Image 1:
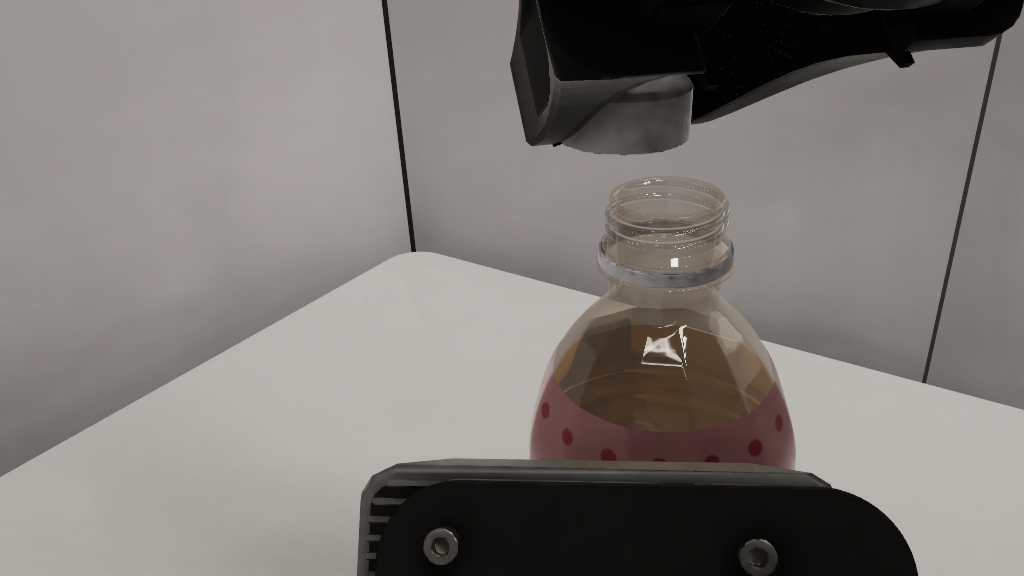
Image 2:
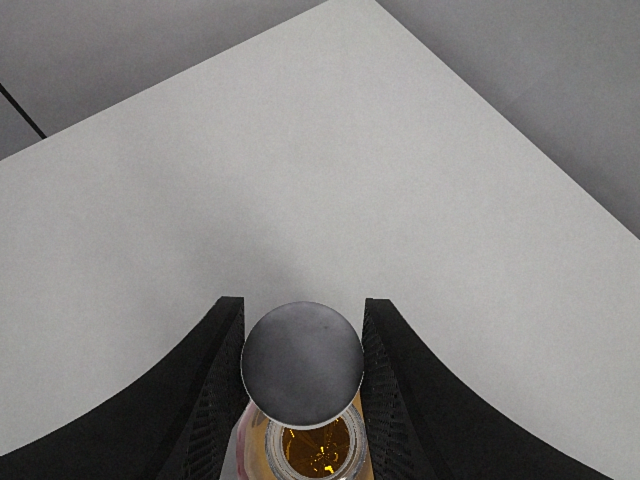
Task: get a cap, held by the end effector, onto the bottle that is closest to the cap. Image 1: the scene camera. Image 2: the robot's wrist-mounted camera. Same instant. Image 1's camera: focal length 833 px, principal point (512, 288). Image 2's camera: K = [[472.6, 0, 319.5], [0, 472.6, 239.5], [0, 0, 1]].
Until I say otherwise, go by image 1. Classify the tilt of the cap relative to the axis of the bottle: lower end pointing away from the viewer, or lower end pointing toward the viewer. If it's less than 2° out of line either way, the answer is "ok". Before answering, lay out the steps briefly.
If it were straight, the cap would be seen about 73° from end-on
It's seen about 73° from end-on
Its top leans 73 - 73 = 0°
Answer: ok
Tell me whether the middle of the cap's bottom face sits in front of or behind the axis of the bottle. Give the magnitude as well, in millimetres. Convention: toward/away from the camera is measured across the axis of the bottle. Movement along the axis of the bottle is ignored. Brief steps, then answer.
Lower end at (621, 135), bottle at (666, 194)
Gap along the axis ≈ 9.4 mm
Pushed straight on, it lands at (621, 174)
Its miss has a component of 20.2 px away from the viewer
Scale that way ≈ 1.59 px/mm
Offset = 20.2 / 1.59 = 12.7 mm
Answer: Behind, 12.7 mm
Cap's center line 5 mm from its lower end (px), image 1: (622, 113)
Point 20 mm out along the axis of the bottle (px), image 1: (669, 103)
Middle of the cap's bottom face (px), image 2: (303, 368)
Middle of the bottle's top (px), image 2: (314, 435)
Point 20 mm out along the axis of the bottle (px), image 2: (312, 430)
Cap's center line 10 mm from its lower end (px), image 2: (302, 361)
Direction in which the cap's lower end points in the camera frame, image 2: [-0.01, 0.44, 0.90]
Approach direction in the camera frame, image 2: [0.02, 0.43, 0.90]
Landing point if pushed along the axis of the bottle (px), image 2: (305, 375)
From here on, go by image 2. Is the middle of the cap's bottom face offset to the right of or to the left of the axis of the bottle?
Left
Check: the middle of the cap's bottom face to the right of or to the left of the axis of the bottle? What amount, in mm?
Left, 2.7 mm
